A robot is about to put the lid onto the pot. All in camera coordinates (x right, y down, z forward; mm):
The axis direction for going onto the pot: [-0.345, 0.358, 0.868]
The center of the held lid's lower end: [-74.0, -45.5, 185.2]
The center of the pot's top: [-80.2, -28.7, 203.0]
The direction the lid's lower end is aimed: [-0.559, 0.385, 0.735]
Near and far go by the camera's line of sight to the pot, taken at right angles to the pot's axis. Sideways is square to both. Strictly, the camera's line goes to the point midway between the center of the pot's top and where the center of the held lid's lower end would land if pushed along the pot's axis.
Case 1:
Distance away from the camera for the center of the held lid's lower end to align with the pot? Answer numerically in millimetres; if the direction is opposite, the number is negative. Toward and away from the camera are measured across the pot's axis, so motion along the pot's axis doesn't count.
-8.9
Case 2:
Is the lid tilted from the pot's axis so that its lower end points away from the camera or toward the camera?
Toward
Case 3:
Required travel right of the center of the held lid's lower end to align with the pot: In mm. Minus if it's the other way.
0.8
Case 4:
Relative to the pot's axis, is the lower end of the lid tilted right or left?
Left
